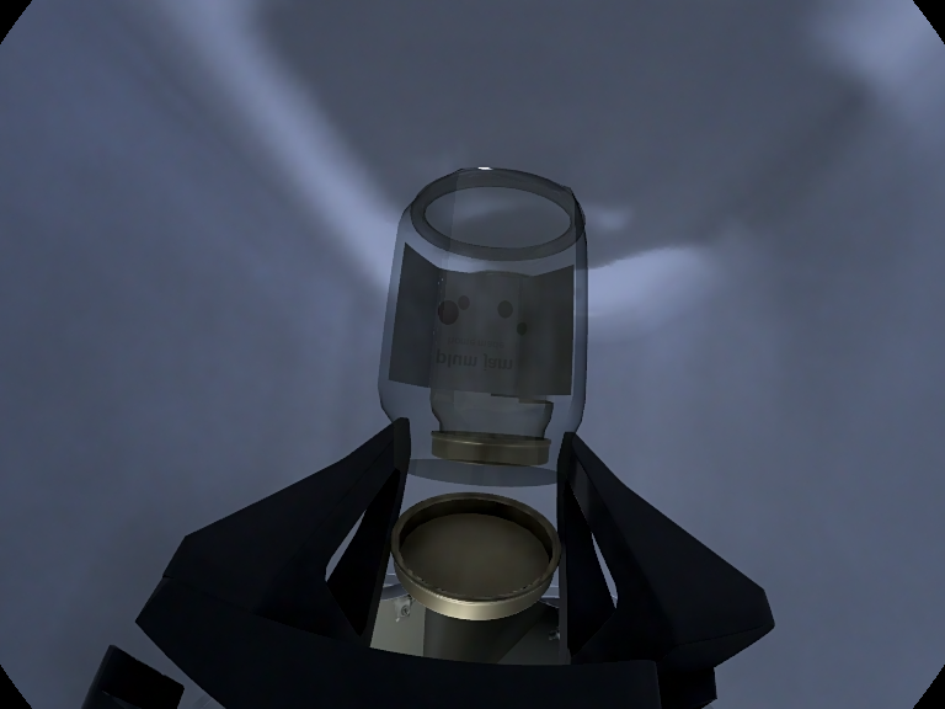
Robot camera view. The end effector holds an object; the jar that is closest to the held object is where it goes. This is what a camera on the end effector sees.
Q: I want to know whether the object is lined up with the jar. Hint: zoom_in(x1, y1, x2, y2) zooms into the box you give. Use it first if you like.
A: zoom_in(340, 409, 640, 709)
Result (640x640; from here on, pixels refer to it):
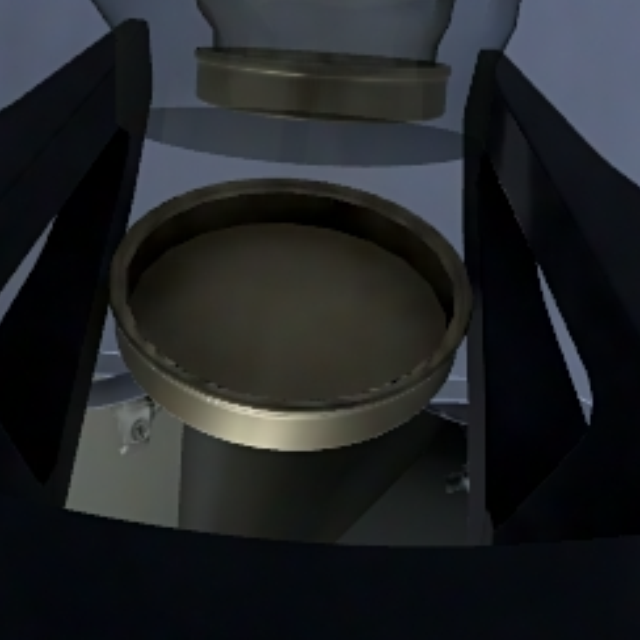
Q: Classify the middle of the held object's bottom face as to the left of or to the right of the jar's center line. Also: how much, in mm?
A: 0.3 mm right
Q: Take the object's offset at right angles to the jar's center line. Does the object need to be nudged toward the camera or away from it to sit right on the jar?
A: Toward it
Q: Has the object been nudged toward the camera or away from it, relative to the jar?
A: Away from it
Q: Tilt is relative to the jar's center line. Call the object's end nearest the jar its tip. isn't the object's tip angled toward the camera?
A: yes
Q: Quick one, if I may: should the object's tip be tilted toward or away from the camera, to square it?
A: Away
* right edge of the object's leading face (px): (473, 281)
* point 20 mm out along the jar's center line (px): (286, 299)
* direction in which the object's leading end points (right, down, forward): [0.06, -0.97, -0.22]
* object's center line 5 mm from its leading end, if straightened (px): (289, 307)
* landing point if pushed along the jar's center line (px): (304, 117)
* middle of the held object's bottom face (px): (291, 273)
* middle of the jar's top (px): (300, 131)
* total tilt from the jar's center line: 22°
